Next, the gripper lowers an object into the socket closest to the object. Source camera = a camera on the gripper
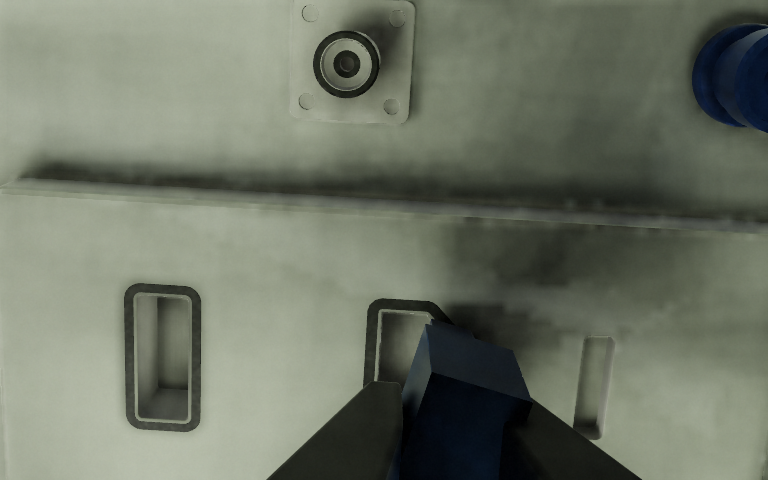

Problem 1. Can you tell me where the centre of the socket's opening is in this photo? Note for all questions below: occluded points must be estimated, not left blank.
(411, 373)

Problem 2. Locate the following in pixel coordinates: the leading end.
(439, 378)

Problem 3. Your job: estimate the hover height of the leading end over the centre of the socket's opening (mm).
2.4

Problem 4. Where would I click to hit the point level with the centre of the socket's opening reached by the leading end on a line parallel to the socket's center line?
(438, 371)

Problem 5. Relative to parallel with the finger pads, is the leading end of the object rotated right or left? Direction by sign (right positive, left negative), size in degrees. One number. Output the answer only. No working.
0

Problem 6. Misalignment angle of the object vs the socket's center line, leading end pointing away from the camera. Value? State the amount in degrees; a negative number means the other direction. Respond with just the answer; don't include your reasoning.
1

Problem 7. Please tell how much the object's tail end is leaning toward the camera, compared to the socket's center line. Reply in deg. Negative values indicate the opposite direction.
1
